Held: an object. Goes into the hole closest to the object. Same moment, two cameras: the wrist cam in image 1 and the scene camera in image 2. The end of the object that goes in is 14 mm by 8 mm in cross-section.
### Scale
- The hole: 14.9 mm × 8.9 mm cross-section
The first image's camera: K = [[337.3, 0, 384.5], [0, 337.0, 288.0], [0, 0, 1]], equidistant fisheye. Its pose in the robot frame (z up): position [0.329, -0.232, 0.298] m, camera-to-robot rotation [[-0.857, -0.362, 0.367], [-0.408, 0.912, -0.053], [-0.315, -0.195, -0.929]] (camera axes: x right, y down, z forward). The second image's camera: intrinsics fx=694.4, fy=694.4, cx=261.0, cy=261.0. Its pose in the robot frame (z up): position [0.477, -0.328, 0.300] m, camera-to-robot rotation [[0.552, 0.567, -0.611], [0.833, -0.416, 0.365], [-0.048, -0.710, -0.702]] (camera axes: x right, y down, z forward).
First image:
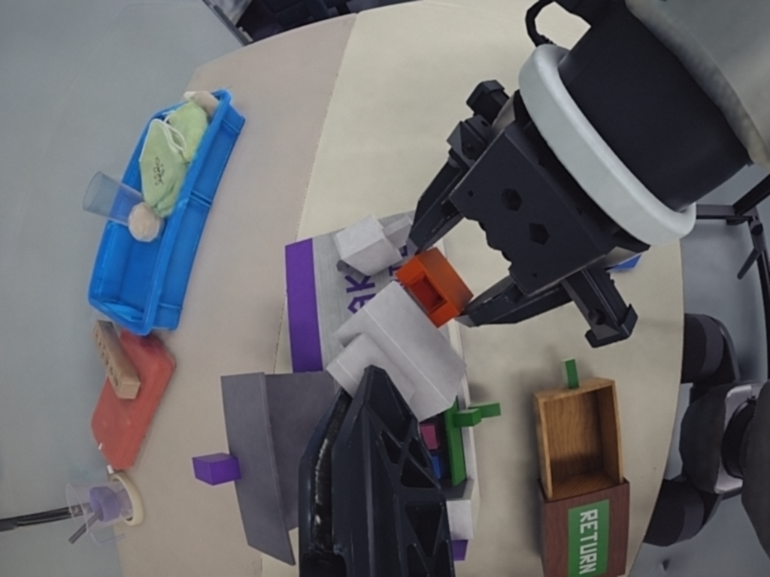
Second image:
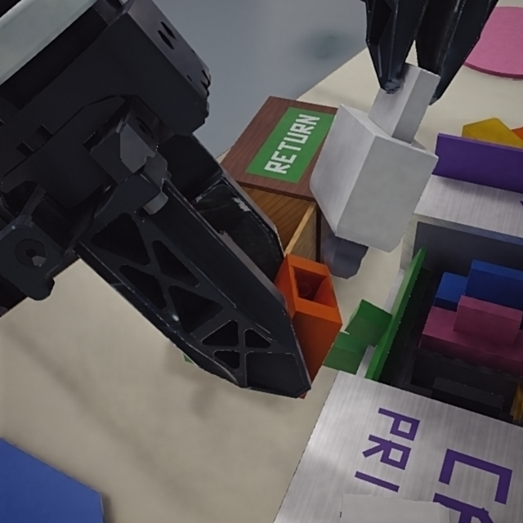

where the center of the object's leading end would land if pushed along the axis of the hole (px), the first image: (420, 297)
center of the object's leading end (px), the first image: (413, 302)
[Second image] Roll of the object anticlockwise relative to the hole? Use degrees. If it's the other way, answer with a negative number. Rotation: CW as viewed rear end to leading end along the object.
0
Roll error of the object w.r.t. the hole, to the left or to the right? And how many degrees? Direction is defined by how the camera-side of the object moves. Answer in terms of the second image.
0 degrees
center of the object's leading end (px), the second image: (335, 269)
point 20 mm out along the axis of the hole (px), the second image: (341, 228)
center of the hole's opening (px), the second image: (312, 286)
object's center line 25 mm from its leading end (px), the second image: (369, 189)
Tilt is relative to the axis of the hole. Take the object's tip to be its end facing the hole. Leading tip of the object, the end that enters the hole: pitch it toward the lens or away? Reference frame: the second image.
Away
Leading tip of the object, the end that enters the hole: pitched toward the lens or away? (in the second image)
Toward the lens
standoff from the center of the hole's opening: 7 mm
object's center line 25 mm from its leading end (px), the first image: (391, 329)
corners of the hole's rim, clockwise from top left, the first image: (407, 285), (422, 271), (445, 301), (429, 313)
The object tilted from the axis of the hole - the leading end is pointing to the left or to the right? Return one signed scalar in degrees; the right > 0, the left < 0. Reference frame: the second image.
+3
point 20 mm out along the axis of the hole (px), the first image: (407, 307)
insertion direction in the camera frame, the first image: [0.47, -0.28, 0.84]
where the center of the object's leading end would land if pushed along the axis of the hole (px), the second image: (324, 290)
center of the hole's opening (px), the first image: (426, 292)
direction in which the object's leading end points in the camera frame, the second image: [-0.34, 0.88, 0.33]
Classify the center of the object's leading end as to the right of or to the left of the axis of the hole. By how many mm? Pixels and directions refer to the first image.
3 mm left
